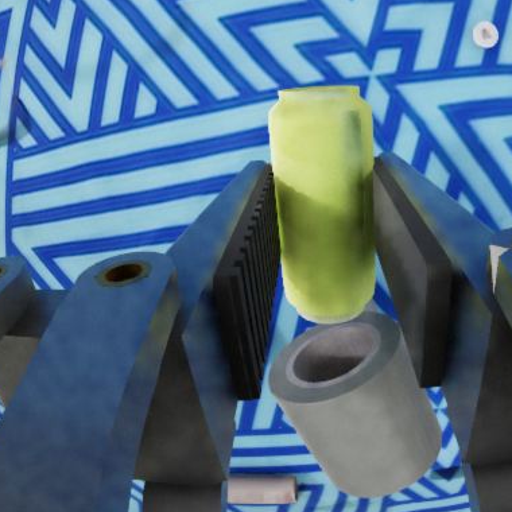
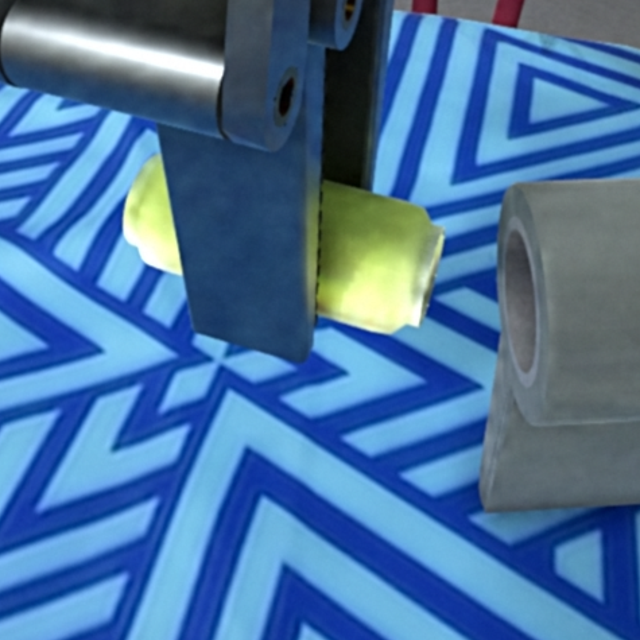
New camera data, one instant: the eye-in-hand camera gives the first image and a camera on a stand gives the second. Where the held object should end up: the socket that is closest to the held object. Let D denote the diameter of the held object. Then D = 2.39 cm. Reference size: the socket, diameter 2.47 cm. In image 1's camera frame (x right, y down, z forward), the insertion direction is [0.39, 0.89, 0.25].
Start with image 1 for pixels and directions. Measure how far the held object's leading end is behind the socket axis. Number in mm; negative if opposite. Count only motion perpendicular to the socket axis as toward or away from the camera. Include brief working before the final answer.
Image 1: leading end at x=330, y=304, socket at x=332, y=353
Image 2: leading end at x=432, y=276, socket at x=519, y=299
Let g be the gap along the axis, d the offset away from image 1's camera, and s the offset to the right in image 1
s ≈ 5.5 mm
In image 1 it looks 11.7 mm out along the axis: 0.85 g + 0.52 d - 0.01 s = 11.7
In image 2 it looks -4.7 mm across the axis (down is positive): 0.78 d - 0.63 s = -4.7
Solving: g = 14.8 mm, d = -1.6 mm
=> -1.6
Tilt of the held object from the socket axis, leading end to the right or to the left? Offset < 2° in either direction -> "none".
Left
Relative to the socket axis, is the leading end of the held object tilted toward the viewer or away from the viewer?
Away
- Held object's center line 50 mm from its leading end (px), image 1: x=320, y=114
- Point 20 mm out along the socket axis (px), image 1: x=303, y=295
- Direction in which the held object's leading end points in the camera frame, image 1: [0.05, 0.94, 0.33]
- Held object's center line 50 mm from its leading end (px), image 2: x=178, y=206
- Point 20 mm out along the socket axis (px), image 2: x=405, y=305
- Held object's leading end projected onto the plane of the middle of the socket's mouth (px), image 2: x=513, y=273
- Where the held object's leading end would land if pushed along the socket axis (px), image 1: x=351, y=347
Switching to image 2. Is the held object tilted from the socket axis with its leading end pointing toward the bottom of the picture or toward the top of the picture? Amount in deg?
Down, 18°
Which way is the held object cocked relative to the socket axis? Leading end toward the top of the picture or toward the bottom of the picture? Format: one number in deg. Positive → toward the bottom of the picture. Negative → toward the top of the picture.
18
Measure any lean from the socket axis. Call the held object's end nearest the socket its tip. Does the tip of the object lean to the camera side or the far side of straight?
It leans to the camera side, by 10°.
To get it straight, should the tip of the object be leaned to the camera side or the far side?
Lean it 10° to the far side.
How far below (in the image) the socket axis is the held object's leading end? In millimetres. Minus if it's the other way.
-4.7
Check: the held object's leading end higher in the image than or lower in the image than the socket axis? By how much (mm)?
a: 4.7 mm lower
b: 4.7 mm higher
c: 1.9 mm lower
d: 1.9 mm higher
b
